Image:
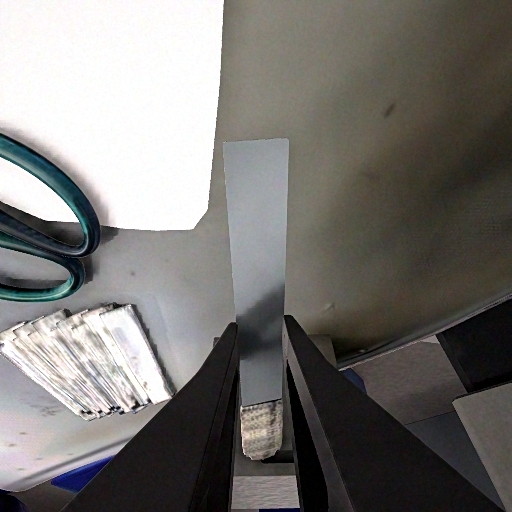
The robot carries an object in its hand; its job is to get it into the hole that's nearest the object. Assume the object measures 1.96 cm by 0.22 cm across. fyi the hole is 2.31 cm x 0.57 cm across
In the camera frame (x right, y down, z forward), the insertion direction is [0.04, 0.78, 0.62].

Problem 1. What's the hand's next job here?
Tilt the object's rear end 8° toward the camera, pivoting on its leading end. Roll it 12° clockwise, as seen from its rear end. Shift the object 10 mm right. Then push it straight in.
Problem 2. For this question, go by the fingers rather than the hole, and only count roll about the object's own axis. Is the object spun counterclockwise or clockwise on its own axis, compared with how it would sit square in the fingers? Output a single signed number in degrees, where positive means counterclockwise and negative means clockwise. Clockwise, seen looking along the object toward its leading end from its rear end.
12
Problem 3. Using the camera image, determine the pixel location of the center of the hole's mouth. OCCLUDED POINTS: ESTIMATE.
(283, 456)
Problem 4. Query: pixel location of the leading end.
(262, 456)
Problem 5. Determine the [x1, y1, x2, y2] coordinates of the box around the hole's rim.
[260, 450, 306, 463]
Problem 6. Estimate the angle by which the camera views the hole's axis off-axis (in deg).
19
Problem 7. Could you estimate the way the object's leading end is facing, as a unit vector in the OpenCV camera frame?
[0.02, 0.86, 0.51]
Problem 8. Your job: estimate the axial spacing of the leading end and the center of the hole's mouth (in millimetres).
0
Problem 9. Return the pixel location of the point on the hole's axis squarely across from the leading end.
(283, 456)
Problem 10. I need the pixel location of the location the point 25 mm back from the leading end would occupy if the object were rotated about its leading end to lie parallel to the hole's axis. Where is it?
(261, 435)
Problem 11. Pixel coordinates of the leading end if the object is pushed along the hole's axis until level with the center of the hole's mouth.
(262, 457)
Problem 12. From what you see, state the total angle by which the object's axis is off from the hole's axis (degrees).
8
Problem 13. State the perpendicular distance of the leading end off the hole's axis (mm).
10
